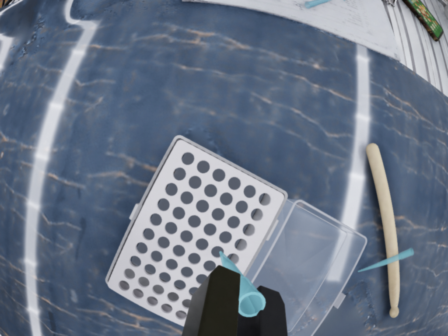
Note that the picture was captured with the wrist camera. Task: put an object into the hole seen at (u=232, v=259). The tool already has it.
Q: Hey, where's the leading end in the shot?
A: (220, 252)
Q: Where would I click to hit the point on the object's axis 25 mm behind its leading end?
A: (227, 264)
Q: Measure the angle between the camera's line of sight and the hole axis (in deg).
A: 20.0
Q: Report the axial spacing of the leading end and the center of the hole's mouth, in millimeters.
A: 1.6
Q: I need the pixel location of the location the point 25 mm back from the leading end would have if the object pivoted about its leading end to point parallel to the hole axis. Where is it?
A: (223, 266)
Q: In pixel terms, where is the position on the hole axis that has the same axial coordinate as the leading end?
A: (233, 260)
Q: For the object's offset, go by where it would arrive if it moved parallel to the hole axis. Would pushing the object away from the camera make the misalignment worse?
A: No
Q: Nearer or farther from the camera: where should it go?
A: farther
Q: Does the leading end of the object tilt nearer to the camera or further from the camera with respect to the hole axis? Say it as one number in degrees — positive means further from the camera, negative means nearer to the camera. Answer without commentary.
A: +1.4
